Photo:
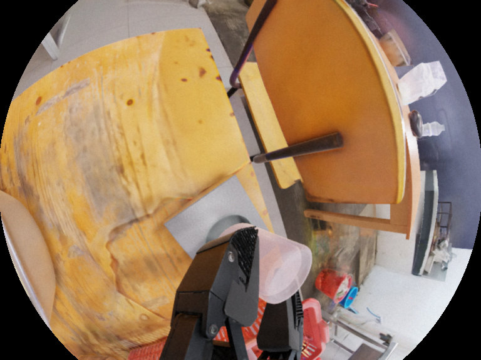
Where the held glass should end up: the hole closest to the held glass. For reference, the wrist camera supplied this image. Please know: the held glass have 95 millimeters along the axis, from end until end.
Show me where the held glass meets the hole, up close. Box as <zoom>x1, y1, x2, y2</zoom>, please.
<zoom>200, 170, 350, 320</zoom>
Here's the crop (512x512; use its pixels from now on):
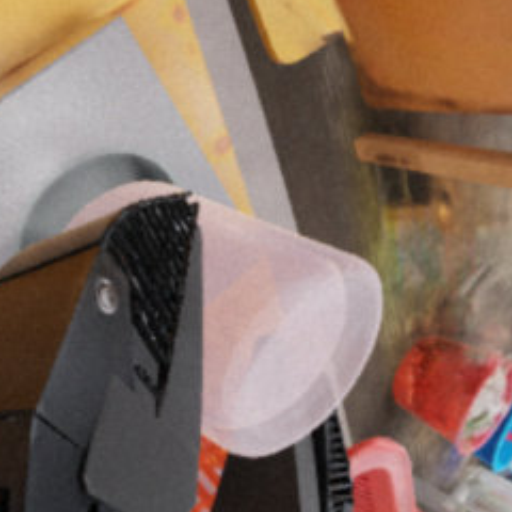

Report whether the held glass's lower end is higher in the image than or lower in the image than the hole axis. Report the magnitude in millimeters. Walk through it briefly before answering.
Leading end at (127, 262), hole at (103, 231)
Gap along the axis ≈ 24.1 mm
Pushed straight in, it lands at (102, 241)
Its miss has a component of 10.0 px toward the bottom of the picture
Scale that way ≈ 2.38 px/mm
Offset = 10.0 / 2.38 = 4.2 mm
=> 4.2 mm lower

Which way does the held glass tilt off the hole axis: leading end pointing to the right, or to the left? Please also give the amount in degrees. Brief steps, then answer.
Leading end at (127, 262)
50 mm back along its center line: (209, 309)
If it were straight, that would be at (199, 319)
The difference has a component of 10.2 px to the right
At about 3.16 px/mm, that's 10.2 / 3.16 = 3.2 mm
Its tail end leans asin(3.2 / 50) = 4° that way, so its leading end points to the left
=> 4 degrees left

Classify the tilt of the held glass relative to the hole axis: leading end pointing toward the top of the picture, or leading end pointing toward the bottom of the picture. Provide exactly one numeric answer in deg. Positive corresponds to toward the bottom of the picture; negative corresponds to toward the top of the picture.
3
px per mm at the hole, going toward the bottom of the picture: 2.4
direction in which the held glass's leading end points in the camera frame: [-0.47, 0.07, 0.88]
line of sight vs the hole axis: 28 degrees
